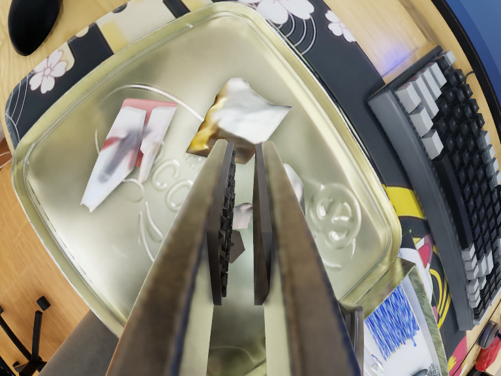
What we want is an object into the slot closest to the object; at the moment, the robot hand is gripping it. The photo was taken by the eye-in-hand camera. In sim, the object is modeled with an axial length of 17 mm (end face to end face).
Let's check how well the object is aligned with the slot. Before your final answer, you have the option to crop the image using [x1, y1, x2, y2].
[190, 170, 290, 270]
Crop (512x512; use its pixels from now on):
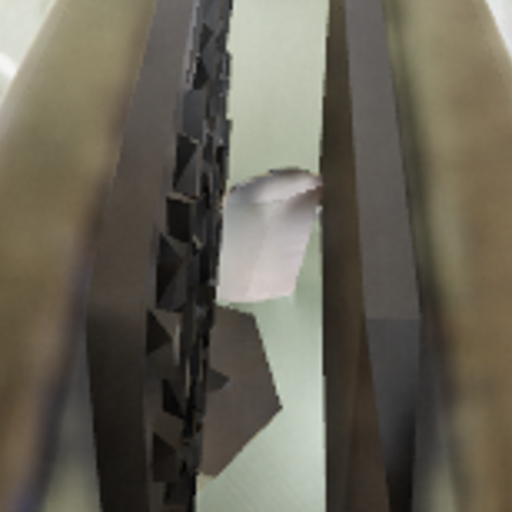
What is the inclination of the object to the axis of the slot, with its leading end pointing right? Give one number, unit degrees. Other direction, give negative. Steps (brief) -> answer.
Leading end at (245, 296)
10 mm back along its center line: (264, 228)
If it were straight, that would be at (273, 258)
The difference has a component of 7.9 px left
At about 13.54 px/mm, that's 7.9 / 13.54 = 0.6 mm
Its tail end leans asin(0.6 / 10) = 3° that way, so its leading end points right
Final answer: 3
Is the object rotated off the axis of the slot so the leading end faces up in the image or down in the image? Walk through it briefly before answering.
Leading end at (245, 296)
10 mm back along its center line: (264, 228)
If it were straight, that would be at (273, 258)
The difference has a component of 30.4 px up in the image
At about 13.05 px/mm, that's 30.4 / 13.05 = 2.3 mm
Its tail end leans asin(2.3 / 10) = 13° that way, so its leading end points down in the image
Final answer: down
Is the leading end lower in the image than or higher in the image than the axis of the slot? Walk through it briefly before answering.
Leading end at (245, 296), slot at (186, 380)
Gap along the axis ≈ 16.5 mm
Pushed straight in, it lands at (209, 345)
Its miss has a component of 37.1 px up in the image
Scale that way ≈ 10.6 px/mm
Offset = 37.1 / 10.6 = 3.5 mm
Final answer: higher
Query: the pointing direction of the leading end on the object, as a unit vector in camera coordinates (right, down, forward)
[-0.18, 0.63, 0.76]
